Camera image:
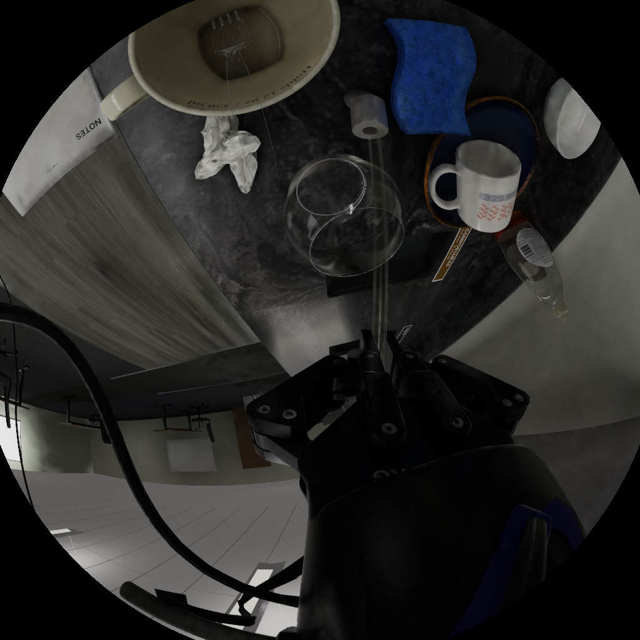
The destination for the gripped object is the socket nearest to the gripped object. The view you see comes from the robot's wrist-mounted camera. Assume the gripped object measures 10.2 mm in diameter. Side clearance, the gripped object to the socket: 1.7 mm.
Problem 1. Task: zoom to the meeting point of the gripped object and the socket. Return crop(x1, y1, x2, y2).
crop(320, 110, 420, 210)
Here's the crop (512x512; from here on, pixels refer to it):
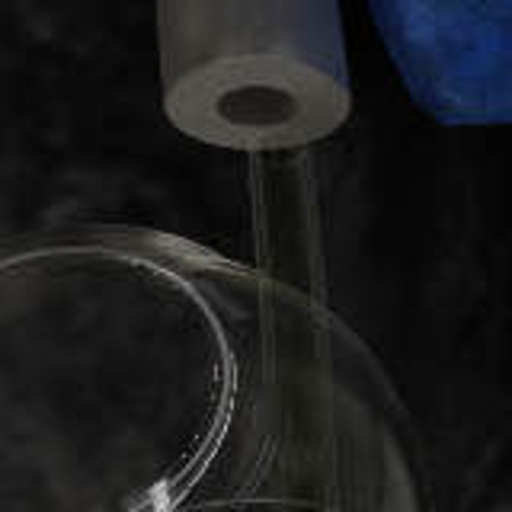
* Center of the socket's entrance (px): (257, 106)
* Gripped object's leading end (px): (278, 147)
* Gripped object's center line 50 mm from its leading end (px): (298, 386)
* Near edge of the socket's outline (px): (255, 86)
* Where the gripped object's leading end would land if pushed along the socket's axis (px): (275, 113)
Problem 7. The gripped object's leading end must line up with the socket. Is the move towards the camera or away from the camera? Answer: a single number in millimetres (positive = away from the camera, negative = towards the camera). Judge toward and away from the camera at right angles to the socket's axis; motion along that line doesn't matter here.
-2
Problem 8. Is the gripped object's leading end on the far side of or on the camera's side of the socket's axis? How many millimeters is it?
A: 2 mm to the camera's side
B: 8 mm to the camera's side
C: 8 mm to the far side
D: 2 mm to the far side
D
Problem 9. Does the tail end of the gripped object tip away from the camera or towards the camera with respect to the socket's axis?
Towards
